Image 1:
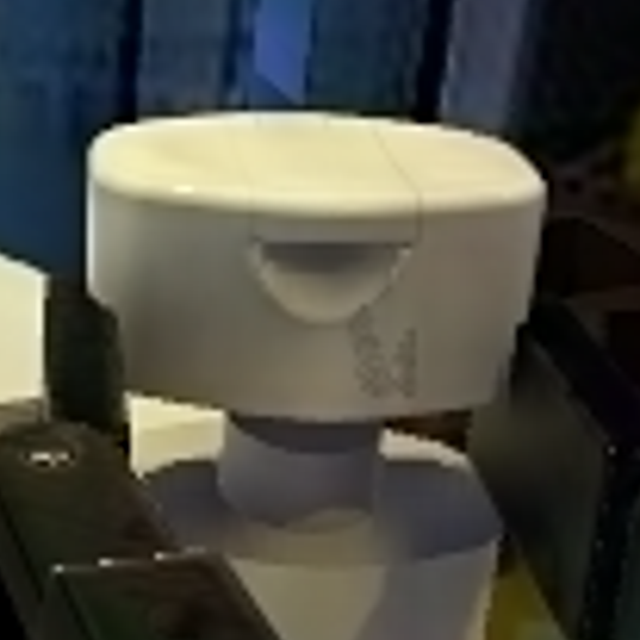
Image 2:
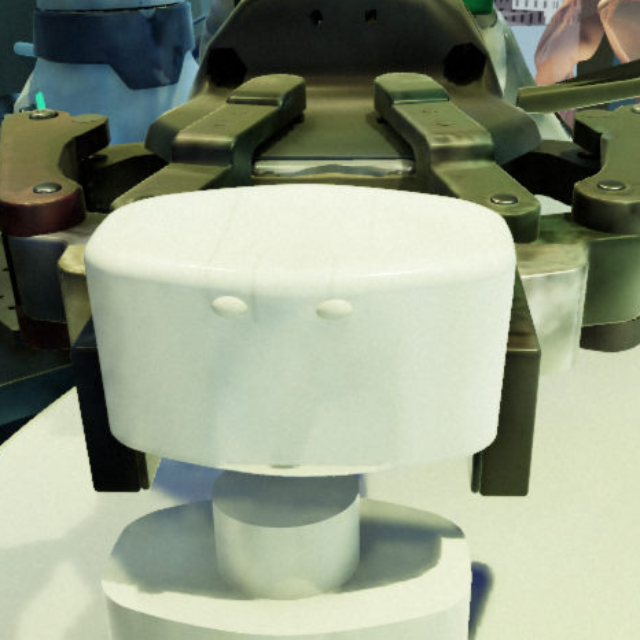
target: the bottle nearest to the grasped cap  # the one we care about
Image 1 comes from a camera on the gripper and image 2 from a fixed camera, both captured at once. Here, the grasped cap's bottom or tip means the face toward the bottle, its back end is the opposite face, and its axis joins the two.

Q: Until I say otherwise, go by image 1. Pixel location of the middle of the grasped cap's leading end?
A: (296, 354)

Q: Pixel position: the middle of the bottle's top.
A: (304, 409)

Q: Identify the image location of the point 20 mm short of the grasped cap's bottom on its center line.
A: (310, 182)

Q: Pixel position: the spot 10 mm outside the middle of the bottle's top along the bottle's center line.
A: (312, 331)

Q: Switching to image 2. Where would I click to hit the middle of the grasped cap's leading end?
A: (305, 406)

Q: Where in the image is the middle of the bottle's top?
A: (285, 485)

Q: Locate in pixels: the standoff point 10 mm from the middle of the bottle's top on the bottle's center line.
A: (282, 413)

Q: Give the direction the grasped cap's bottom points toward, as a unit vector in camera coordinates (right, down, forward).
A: [0.01, 0.88, 0.48]

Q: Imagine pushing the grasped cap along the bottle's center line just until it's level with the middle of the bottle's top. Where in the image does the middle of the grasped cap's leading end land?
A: (307, 469)

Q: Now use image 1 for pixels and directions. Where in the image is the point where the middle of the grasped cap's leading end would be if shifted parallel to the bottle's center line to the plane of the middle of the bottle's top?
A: (288, 426)

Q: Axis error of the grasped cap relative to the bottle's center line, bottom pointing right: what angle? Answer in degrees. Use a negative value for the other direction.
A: 1

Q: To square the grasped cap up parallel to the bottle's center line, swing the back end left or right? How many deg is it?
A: right, 1°

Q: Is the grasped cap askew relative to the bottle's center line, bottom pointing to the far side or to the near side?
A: near side

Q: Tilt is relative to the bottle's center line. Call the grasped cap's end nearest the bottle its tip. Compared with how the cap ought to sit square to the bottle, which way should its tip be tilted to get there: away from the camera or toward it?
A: Away from the camera

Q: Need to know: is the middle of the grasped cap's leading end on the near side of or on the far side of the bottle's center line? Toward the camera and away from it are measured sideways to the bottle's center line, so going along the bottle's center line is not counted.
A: near side

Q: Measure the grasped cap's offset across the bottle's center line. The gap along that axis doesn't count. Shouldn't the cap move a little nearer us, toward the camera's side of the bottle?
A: No
